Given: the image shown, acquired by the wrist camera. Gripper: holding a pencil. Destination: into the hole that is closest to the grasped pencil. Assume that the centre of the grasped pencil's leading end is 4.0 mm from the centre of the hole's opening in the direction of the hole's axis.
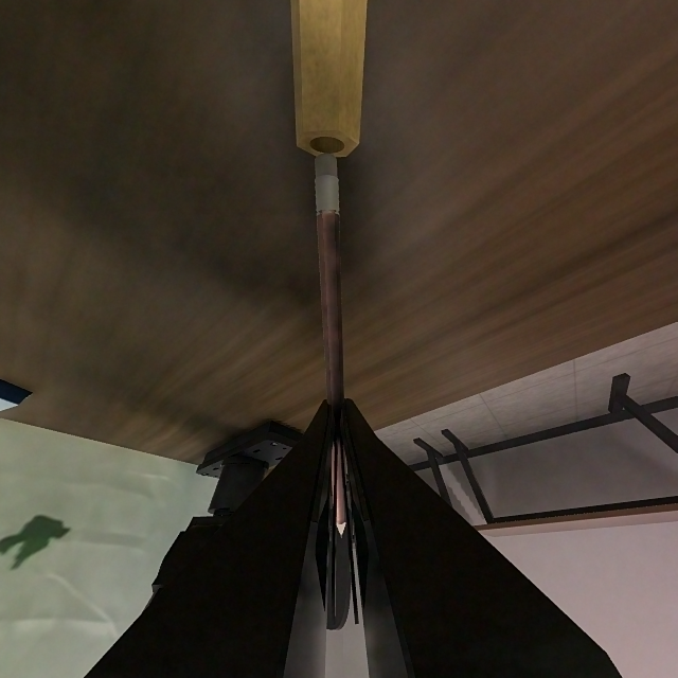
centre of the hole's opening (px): [327, 145]
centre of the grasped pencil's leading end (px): [325, 157]
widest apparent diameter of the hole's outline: 35 px
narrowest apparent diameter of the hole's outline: 17 px
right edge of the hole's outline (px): [344, 146]
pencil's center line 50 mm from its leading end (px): [332, 315]
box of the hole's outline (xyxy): [309, 136, 344, 153]
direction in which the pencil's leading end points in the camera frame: [-0.03, -0.95, -0.31]
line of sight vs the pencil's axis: 66.4°
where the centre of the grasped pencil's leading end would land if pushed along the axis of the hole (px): [325, 140]
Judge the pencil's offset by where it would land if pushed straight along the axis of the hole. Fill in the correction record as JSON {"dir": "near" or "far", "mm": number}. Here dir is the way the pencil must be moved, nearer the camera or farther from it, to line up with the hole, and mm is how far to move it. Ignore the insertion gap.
{"dir": "far", "mm": 3.0}
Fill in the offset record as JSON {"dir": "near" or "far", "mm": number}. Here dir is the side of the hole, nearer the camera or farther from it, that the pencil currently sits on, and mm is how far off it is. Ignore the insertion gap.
{"dir": "near", "mm": 3.0}
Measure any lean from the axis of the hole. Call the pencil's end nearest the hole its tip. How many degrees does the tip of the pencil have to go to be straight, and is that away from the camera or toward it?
5.3°, toward the camera
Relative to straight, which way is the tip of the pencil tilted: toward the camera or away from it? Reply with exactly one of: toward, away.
away
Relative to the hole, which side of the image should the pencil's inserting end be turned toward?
Right
